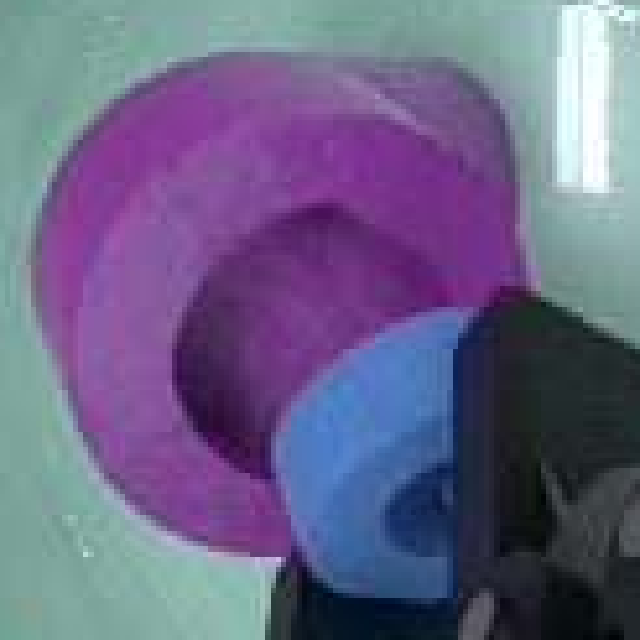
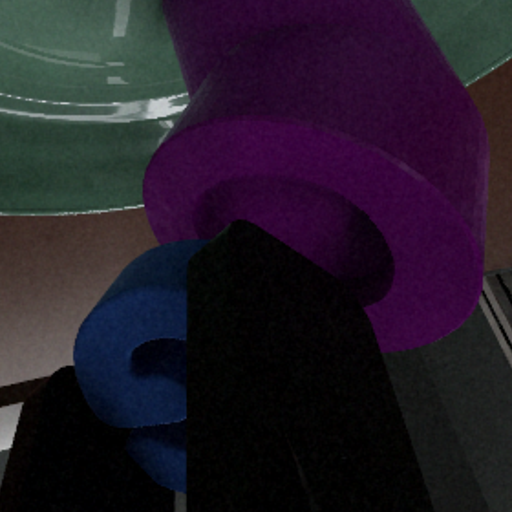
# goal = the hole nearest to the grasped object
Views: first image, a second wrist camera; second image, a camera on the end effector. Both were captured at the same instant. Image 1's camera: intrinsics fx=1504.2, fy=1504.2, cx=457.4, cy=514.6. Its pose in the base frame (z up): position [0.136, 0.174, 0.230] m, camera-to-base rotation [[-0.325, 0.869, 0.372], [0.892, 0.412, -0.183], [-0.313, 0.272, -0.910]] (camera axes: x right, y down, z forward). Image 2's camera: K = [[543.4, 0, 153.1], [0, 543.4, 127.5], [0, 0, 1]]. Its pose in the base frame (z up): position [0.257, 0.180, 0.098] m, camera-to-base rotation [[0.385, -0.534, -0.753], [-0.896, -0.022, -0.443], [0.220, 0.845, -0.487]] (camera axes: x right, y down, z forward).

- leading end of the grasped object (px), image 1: (416, 419)
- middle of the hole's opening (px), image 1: (312, 351)
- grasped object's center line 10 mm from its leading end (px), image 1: (446, 494)
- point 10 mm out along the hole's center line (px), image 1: (339, 387)
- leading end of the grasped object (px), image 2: (216, 339)
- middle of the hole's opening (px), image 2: (288, 250)
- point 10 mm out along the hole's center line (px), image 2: (270, 301)
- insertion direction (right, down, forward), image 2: [0.44, -0.61, 0.66]
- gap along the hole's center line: 20 mm
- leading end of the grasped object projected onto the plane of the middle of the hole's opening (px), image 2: (259, 236)
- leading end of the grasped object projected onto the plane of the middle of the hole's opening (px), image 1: (356, 346)
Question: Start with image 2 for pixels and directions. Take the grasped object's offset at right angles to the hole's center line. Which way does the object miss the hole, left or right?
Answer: left
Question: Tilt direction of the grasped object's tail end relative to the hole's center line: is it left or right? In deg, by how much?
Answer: 2 deg right
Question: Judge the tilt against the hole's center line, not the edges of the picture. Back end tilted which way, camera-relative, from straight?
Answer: Toward the camera.
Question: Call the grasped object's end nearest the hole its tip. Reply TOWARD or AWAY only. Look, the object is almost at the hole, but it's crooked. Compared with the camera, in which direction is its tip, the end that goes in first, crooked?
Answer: AWAY
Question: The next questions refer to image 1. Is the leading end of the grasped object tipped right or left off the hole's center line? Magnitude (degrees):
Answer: 1 deg right
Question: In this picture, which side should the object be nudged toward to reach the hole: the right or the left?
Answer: It should be nudged toward the left.
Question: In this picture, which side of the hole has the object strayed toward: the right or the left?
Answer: It has strayed toward the right.
